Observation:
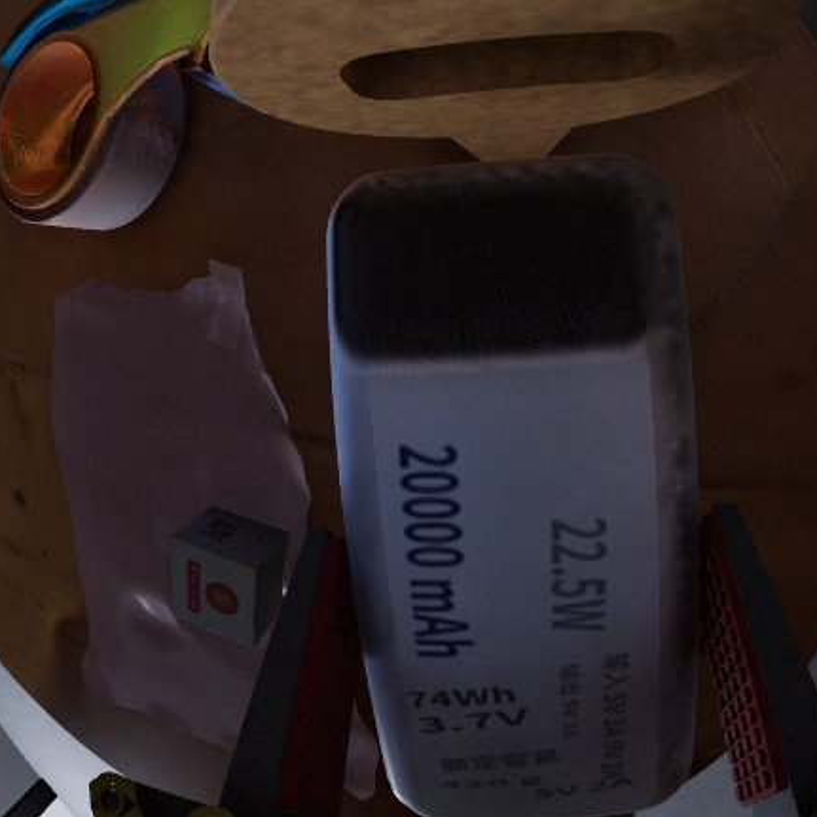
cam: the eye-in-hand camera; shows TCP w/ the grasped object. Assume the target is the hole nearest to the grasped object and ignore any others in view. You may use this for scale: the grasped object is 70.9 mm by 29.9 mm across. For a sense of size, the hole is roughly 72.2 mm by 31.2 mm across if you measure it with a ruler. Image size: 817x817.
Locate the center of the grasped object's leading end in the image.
[497, 171]

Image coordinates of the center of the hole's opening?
[508, 66]

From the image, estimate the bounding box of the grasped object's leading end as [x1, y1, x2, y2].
[360, 146, 633, 194]

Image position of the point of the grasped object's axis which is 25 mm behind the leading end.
[505, 289]

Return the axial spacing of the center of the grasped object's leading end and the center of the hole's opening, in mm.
23.5

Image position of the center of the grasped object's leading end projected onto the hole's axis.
[517, 169]

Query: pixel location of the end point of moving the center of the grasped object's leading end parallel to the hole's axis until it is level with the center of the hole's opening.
[488, 68]

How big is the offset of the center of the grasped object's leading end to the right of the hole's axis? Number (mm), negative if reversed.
-4.4

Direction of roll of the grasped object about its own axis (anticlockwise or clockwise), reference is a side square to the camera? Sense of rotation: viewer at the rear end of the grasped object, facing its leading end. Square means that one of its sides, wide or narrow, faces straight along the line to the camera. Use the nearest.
Anticlockwise

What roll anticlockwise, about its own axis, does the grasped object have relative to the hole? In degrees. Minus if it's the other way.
0

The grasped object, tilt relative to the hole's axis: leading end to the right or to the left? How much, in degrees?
1 degree right

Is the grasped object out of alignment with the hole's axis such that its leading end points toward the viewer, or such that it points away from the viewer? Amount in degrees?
8 degrees away

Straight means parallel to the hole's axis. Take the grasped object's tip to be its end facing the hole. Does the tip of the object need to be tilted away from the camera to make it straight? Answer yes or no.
no

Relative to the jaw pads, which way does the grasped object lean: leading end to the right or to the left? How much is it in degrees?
0 degrees
